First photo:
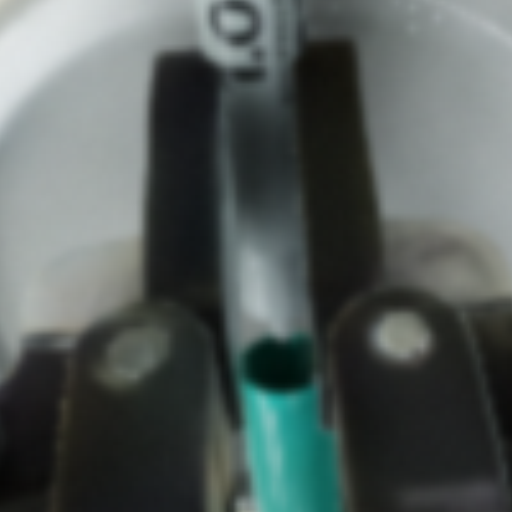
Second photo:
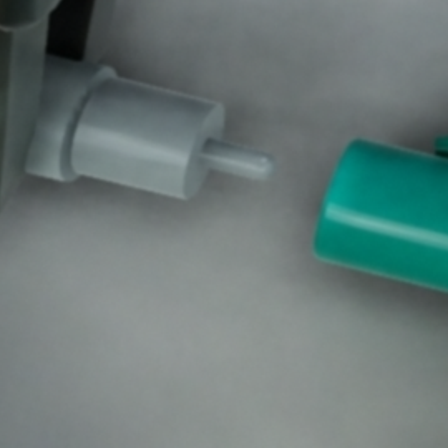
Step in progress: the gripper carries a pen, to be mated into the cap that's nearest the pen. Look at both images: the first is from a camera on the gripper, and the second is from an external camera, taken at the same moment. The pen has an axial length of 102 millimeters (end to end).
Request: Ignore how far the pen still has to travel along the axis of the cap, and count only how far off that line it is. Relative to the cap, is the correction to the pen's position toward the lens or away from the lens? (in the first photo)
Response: Away from the lens
